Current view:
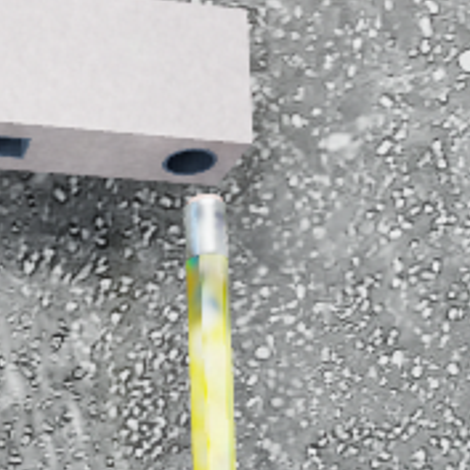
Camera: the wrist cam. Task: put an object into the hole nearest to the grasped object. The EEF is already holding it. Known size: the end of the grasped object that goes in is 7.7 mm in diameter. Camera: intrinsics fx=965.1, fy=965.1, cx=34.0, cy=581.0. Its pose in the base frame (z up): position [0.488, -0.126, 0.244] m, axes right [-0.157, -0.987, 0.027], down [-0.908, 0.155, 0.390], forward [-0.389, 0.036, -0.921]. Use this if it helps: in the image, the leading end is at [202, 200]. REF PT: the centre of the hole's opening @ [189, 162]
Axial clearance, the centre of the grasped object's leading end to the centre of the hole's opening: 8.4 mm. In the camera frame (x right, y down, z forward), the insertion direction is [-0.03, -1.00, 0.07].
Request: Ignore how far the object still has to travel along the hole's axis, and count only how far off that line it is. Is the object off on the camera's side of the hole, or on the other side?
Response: the camera's side
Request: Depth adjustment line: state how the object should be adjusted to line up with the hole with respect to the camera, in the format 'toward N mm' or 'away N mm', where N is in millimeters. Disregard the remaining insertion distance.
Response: away 2.0 mm
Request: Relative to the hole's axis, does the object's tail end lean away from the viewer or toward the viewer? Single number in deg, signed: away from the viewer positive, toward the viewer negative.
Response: 1
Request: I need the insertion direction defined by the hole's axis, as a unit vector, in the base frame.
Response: [0.88, -0.12, -0.45]
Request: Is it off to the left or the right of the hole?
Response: right
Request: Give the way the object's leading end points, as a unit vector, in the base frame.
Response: [0.89, -0.13, -0.44]
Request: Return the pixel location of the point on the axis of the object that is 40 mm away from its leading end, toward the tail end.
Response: [210, 415]
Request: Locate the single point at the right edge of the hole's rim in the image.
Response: [213, 159]
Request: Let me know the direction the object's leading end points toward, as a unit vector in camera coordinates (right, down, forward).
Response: [-0.02, -1.00, 0.05]
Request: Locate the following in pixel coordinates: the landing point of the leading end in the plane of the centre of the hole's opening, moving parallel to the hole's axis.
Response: [201, 155]
